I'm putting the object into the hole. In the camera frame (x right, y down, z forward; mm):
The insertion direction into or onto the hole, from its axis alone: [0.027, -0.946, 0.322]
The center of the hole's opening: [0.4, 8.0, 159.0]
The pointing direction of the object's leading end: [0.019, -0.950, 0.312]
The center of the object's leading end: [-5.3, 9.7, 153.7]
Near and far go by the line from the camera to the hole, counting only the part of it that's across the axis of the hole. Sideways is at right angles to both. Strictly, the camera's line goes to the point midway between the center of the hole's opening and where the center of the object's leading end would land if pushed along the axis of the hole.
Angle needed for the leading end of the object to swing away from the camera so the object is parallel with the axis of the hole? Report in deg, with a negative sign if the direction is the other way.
1
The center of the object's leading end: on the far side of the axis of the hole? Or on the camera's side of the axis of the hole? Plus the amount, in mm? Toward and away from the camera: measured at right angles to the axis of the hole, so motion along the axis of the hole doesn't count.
4.3 mm to the camera's side
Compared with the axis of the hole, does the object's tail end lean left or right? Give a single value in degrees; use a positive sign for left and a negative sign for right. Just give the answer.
0
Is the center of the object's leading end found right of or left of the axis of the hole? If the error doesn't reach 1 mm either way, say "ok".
Left
